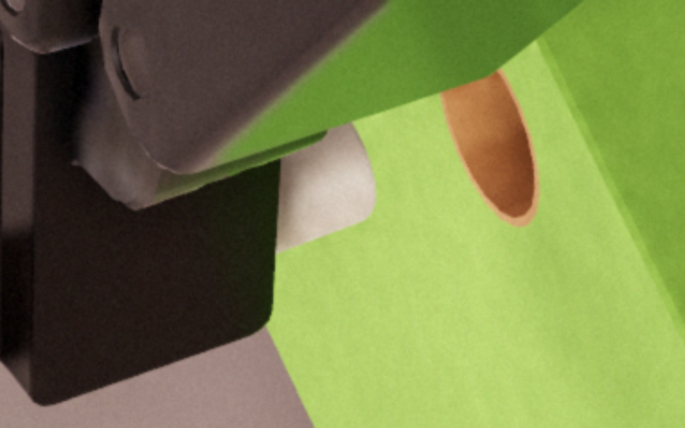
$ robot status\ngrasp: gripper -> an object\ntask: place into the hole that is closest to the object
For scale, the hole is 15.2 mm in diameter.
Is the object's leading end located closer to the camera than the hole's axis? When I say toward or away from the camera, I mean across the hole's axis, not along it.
yes
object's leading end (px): (348, 159)
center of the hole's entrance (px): (488, 129)
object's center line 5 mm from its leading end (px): (294, 179)
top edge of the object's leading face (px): (326, 100)
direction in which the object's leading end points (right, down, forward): [0.85, -0.36, 0.38]
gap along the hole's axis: 13.1 mm
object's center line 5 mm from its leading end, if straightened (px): (293, 179)
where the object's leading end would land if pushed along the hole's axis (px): (491, 106)
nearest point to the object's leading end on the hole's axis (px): (346, 181)
